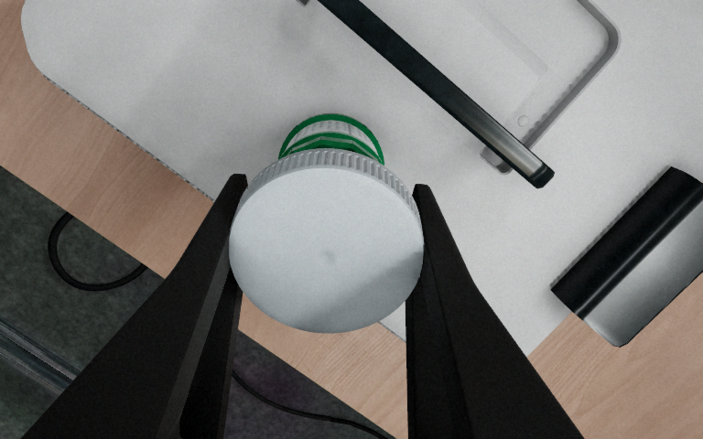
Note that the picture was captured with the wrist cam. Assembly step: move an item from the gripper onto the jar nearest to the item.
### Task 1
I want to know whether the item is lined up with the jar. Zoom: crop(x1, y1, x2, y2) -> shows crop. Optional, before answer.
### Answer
crop(140, 70, 430, 360)
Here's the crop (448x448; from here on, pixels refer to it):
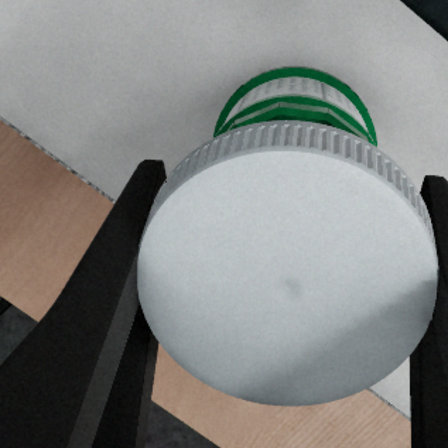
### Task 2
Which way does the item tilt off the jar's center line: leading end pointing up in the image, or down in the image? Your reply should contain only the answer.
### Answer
up
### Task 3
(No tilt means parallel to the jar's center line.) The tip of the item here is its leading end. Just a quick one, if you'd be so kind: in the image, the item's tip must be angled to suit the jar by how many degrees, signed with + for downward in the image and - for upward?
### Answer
+11.7°
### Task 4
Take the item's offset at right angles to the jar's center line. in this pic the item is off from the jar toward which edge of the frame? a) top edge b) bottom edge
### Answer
a
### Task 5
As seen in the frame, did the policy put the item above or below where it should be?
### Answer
Above
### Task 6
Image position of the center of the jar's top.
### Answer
[292, 201]
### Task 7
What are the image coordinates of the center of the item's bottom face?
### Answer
[290, 255]
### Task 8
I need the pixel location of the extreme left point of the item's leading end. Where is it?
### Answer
[146, 254]
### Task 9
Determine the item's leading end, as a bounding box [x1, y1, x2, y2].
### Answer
[146, 120, 434, 370]
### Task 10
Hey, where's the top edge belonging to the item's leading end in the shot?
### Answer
[286, 120]
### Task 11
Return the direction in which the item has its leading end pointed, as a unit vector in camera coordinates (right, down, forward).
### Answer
[0.01, -0.48, 0.88]
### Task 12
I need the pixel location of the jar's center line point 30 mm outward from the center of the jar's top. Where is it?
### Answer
[290, 251]
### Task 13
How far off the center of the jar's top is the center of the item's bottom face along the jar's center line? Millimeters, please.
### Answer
Hard to tell from nearly end-on: about 31 to 48 mm. A side view would settle it.
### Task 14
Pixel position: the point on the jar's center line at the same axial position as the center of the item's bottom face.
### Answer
[289, 270]
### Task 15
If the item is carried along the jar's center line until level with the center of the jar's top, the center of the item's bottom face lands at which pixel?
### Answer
[293, 189]
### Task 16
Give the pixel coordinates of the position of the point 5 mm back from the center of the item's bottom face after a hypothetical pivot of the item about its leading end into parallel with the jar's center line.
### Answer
[289, 266]
